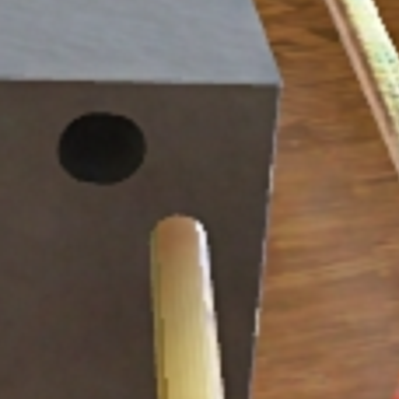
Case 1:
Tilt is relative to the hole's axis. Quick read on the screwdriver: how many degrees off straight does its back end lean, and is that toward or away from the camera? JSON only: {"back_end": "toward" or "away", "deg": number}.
{"back_end": "toward", "deg": 5}
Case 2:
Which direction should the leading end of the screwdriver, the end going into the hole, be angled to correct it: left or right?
left
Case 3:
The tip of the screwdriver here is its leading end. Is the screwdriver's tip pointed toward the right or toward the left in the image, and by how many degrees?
Toward the right, 6°
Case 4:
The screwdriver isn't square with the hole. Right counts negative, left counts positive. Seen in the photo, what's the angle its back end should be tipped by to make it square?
-6°
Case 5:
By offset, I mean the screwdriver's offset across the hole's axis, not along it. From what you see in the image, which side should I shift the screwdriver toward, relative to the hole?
The left
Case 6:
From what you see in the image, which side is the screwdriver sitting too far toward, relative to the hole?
The right
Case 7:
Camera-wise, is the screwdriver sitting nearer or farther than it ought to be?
nearer
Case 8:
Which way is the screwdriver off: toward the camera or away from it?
Toward the camera, 1.9 mm.
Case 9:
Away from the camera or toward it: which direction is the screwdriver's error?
Toward the camera.
